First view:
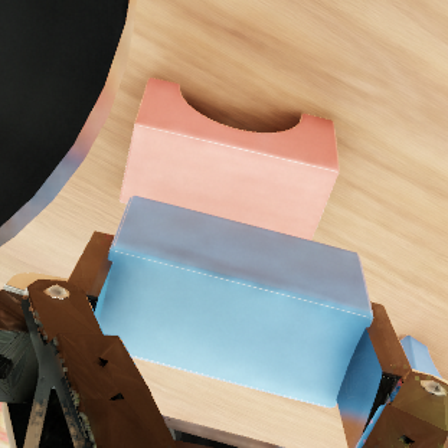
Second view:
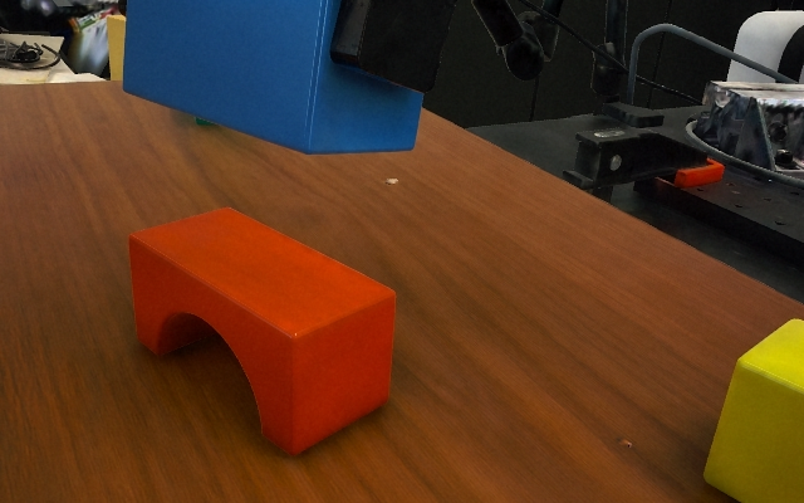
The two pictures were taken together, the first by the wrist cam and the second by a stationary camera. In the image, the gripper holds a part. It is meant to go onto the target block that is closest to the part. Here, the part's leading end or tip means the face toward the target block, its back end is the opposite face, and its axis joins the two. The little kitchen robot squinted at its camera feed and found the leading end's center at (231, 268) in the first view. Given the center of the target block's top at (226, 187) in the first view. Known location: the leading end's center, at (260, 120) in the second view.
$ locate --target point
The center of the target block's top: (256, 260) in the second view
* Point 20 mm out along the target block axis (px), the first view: (222, 229)
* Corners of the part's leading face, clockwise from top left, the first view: (130, 191), (361, 251), (326, 339), (109, 283)
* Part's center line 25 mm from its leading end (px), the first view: (226, 324)
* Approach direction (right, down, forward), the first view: [0.10, -0.56, 0.82]
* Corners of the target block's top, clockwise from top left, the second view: (124, 233), (228, 205), (399, 289), (295, 336)
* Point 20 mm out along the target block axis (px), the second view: (256, 175)
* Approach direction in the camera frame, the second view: [-0.08, 0.90, 0.42]
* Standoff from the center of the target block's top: 33.1 mm
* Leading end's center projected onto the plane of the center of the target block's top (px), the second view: (260, 268)
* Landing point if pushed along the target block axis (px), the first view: (236, 195)

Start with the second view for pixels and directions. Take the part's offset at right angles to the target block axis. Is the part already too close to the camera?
Yes

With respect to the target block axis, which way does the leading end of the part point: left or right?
Left

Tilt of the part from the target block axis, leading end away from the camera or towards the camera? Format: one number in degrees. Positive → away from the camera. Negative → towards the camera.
-7.3

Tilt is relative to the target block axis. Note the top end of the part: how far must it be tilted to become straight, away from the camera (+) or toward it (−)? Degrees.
-7.3°

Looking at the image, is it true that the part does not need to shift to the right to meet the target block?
Yes

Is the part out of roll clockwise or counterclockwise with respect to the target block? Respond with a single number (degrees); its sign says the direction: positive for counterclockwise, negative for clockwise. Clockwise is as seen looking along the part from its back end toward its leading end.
-0.6
